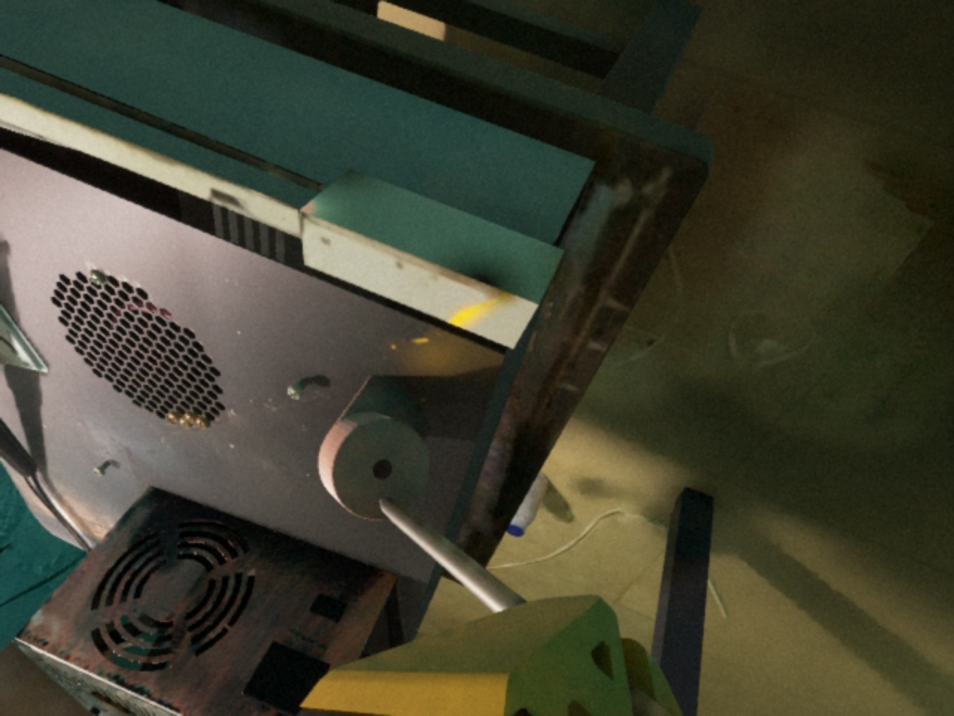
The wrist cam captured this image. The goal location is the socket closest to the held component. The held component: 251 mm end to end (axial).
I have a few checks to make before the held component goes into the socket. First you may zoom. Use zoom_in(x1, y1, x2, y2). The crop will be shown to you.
zoom_in(290, 410, 440, 560)
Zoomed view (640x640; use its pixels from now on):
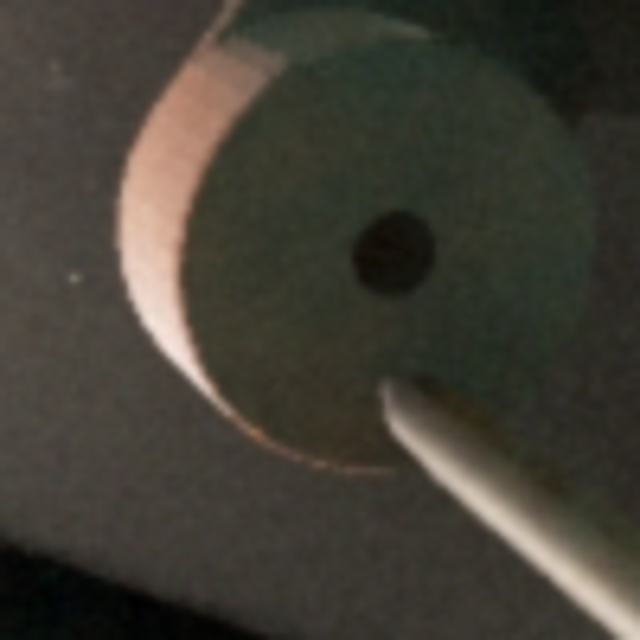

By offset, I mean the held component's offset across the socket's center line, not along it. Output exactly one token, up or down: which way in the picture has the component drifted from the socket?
down

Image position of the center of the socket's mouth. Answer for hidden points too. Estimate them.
(394, 254)

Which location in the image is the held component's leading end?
(391, 385)

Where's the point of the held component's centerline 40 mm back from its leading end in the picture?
(617, 575)

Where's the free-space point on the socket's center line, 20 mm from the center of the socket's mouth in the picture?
(492, 316)

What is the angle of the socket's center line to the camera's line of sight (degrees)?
21.0 deg

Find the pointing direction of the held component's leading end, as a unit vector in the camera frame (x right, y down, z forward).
[-0.44, -0.05, 0.89]

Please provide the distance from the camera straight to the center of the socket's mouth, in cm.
18.5 cm

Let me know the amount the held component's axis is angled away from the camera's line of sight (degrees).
23.5 deg

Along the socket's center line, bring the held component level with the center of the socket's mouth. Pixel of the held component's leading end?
(382, 378)

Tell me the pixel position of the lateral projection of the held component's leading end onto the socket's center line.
(403, 260)

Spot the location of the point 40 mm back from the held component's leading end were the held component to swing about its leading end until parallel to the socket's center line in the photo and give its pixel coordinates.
(615, 559)
